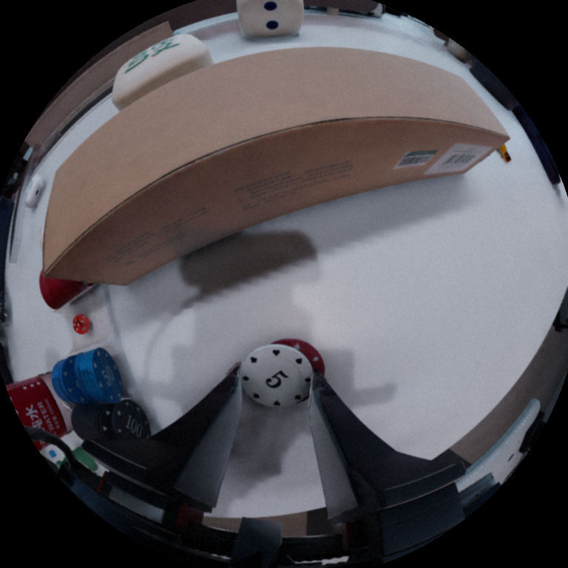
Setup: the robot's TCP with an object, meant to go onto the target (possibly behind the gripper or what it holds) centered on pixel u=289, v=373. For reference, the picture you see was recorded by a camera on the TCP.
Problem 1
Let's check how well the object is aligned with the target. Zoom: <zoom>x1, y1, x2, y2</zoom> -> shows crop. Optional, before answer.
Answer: <zoom>190, 270, 380, 460</zoom>
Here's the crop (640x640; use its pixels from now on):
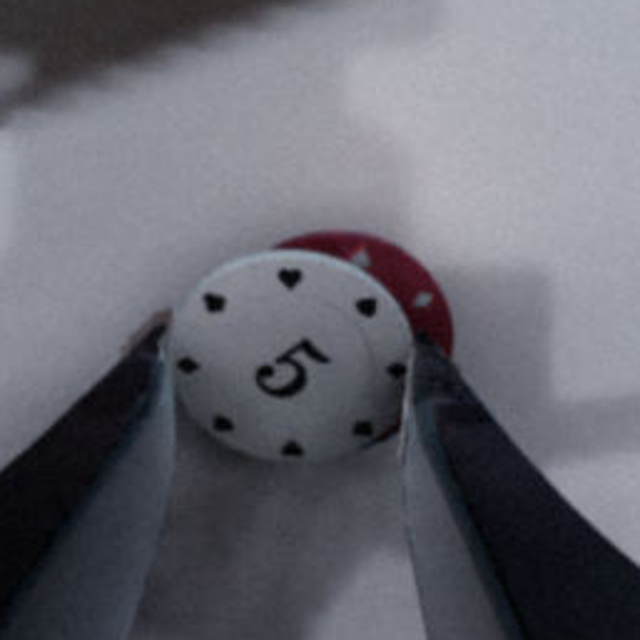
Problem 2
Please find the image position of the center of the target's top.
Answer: (335, 347)
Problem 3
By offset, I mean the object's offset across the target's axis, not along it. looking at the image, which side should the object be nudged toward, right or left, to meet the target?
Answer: right
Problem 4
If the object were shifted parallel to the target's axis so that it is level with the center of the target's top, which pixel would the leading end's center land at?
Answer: (292, 352)
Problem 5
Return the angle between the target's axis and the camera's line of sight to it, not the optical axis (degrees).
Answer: 23
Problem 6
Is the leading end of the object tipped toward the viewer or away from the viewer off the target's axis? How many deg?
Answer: 7° toward
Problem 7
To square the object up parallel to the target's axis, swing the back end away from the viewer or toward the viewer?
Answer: Toward
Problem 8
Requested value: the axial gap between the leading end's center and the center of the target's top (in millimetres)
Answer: 2.8
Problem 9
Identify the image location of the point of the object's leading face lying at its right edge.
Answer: (414, 360)
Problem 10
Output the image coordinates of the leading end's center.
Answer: (291, 359)
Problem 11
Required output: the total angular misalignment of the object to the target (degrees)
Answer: 7
